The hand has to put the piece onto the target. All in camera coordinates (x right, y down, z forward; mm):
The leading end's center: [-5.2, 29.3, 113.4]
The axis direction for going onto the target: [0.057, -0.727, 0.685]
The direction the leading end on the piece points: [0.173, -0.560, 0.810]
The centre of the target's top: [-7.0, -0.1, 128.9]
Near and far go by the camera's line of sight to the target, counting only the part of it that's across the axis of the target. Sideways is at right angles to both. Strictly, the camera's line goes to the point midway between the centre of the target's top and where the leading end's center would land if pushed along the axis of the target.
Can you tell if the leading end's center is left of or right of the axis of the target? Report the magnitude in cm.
0.45 cm right

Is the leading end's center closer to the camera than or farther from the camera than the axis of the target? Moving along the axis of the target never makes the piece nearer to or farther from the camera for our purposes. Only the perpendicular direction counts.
farther

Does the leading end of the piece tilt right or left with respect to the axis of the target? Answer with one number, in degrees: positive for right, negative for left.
7.9

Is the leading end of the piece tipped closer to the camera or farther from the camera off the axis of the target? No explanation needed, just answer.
farther
